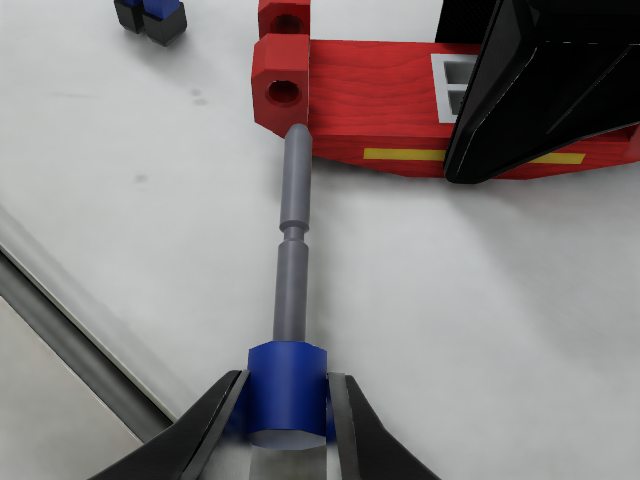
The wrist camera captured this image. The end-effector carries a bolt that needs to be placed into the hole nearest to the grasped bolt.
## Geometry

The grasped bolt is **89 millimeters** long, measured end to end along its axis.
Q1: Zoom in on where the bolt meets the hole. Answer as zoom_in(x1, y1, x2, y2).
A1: zoom_in(190, 0, 430, 240)
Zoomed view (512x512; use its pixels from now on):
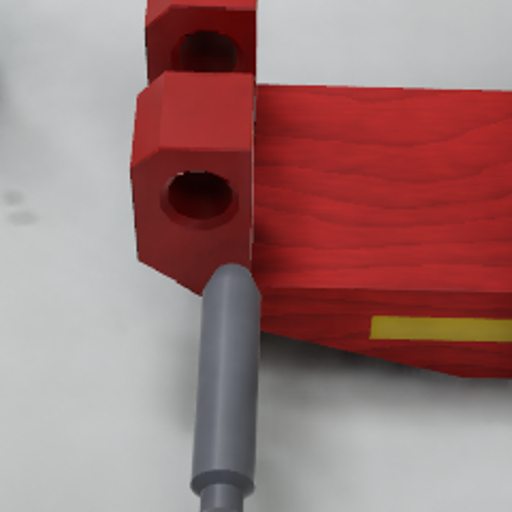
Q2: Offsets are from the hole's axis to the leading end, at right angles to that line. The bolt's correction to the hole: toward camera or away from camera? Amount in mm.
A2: Toward camera, 7.4 mm.
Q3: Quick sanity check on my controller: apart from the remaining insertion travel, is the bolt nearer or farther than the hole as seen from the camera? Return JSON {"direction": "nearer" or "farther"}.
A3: {"direction": "farther"}
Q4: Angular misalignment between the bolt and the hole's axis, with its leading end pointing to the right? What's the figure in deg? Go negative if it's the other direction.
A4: 0
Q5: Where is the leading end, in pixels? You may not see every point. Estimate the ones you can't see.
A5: [232, 274]
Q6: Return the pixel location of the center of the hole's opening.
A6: [207, 59]
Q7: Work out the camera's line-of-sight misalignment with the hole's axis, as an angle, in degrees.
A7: 39
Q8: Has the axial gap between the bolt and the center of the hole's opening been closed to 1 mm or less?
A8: no
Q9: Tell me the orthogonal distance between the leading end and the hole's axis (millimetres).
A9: 8.8
